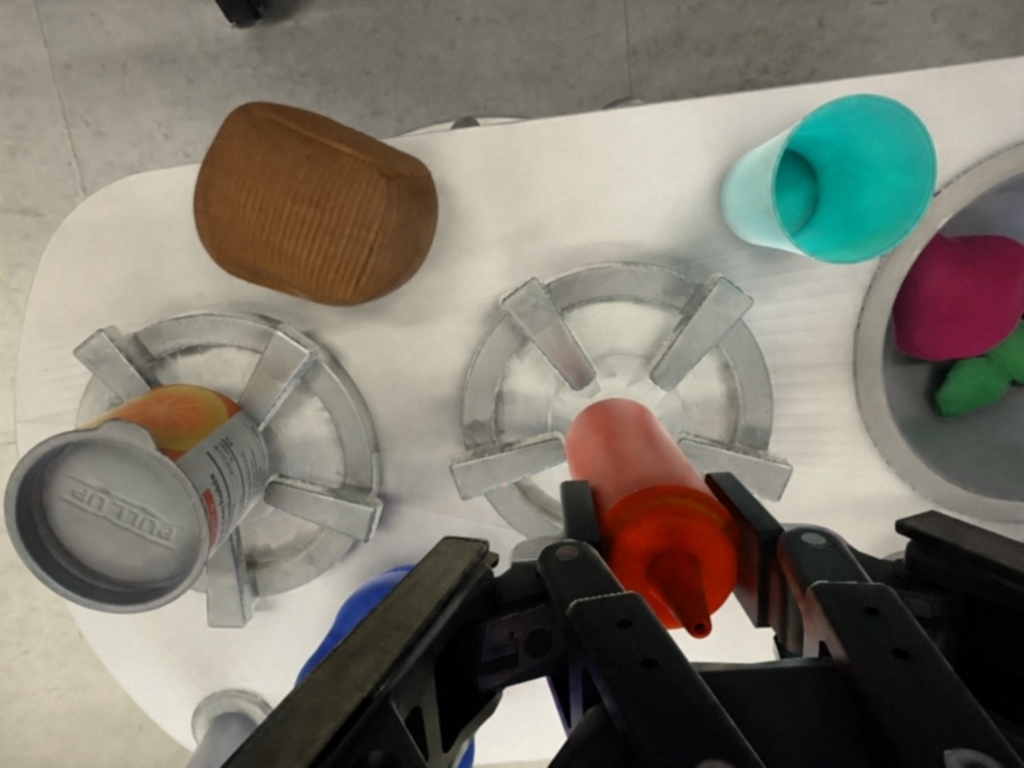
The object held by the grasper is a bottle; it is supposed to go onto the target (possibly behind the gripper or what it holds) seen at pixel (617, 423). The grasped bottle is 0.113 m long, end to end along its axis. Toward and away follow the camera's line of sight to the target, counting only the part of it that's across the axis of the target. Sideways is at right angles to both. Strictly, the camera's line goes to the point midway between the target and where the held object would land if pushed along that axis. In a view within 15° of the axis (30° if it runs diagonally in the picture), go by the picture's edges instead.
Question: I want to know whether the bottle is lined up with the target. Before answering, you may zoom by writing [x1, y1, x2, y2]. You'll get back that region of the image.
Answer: [430, 260, 820, 650]
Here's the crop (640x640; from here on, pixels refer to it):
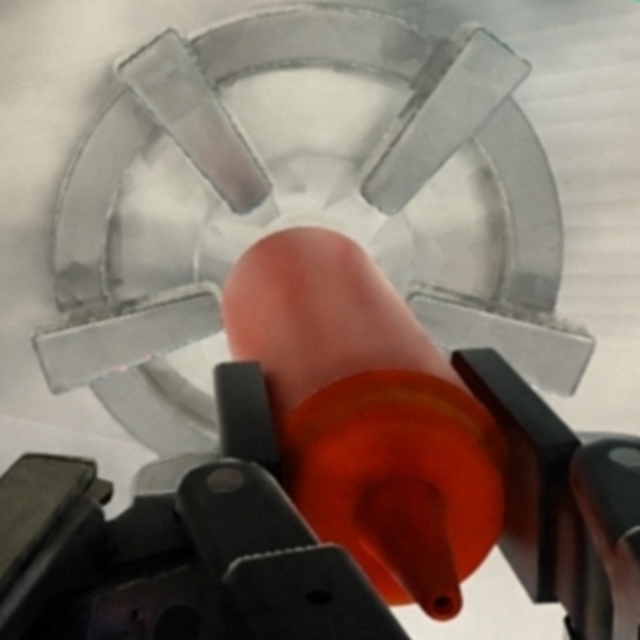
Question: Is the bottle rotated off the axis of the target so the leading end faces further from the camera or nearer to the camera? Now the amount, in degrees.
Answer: further, 1°
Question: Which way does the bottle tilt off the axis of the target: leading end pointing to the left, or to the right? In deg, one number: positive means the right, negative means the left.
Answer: 0
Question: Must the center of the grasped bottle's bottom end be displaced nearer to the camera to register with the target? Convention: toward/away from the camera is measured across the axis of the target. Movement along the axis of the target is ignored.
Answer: no
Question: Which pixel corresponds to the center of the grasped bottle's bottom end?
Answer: (302, 303)
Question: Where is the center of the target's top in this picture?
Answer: (307, 268)
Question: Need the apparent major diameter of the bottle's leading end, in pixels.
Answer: 164 px
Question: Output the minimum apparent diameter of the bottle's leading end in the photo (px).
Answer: 153 px
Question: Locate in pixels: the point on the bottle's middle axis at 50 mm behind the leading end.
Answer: (342, 392)
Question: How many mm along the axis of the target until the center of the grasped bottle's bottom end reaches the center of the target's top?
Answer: 35.8 mm
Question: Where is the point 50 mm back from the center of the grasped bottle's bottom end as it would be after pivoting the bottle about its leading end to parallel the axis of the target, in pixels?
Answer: (342, 397)
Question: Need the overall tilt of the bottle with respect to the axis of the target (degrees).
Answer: 1°
